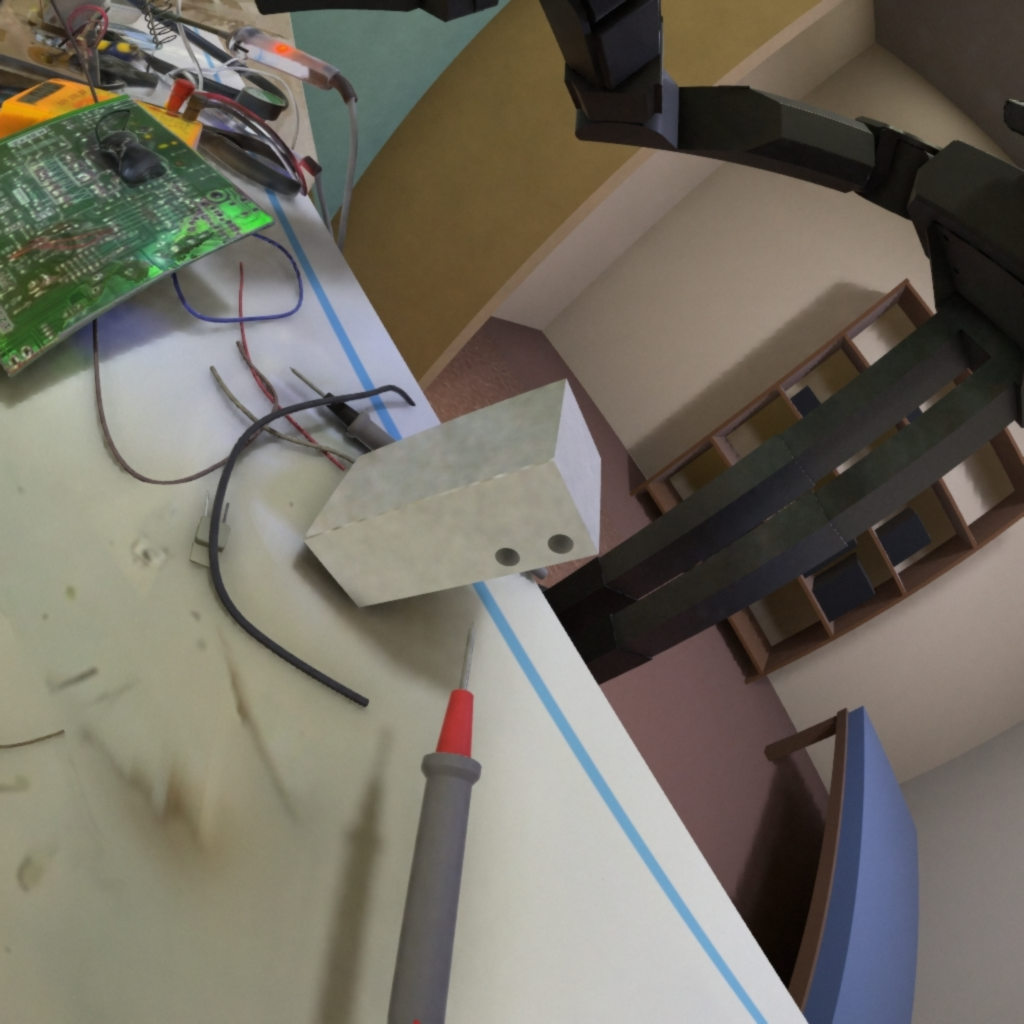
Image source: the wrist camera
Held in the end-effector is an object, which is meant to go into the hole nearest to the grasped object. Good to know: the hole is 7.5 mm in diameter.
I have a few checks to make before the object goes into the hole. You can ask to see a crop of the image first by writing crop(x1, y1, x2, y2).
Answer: crop(390, 500, 600, 710)
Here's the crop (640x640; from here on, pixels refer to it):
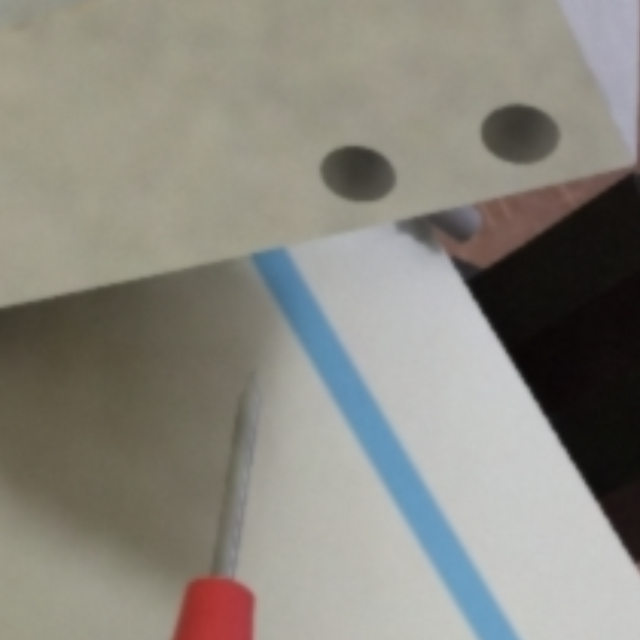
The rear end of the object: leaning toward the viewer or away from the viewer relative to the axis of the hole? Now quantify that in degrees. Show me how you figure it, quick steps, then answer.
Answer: Leading end at (254, 367)
20 mm back along its center line: (222, 568)
If it were straight, that would be at (205, 555)
The difference has a component of 9.9 px away from the viewer
At about 6.29 px/mm, that's 9.9 / 6.29 = 1.6 mm
Its rear end leans asin(1.6 / 20) = 5° that way, so its leading end points toward the viewer
Final answer: Away, 5°
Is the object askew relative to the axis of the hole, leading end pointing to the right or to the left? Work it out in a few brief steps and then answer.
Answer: Leading end at (254, 367)
20 mm back along its center line: (222, 568)
If it were straight, that would be at (205, 555)
The difference has a component of 20.1 px to the right
At about 12.51 px/mm, that's 20.1 / 12.51 = 1.6 mm
Its rear end leans asin(1.6 / 20) = 5° that way, so its leading end points to the left
Final answer: Left
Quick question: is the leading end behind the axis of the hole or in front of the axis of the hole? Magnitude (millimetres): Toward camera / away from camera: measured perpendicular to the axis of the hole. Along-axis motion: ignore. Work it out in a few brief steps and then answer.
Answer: Leading end at (254, 367), hole at (358, 174)
Gap along the axis ≈ 24.6 mm
Pushed straight in, it lands at (305, 177)
Its miss has a component of 15.9 px away from the viewer
Scale that way ≈ 7.26 px/mm
Offset = 15.9 / 7.26 = 2.2 mm
Final answer: Behind, 2.2 mm
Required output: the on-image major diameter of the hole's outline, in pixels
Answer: 76 px
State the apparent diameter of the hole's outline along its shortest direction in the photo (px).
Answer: 54 px
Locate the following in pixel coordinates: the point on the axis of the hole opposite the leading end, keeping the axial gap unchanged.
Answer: (313, 366)
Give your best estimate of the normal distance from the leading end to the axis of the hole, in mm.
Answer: 5.4 mm
